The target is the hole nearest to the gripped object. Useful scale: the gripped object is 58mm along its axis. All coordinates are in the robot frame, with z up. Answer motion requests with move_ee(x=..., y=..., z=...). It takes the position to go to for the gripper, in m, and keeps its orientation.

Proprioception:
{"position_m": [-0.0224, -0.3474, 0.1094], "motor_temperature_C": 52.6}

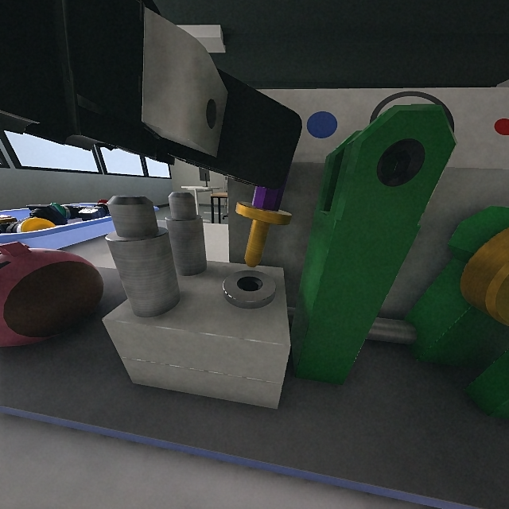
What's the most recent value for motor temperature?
52.6 C
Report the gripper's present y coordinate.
-0.3474 m
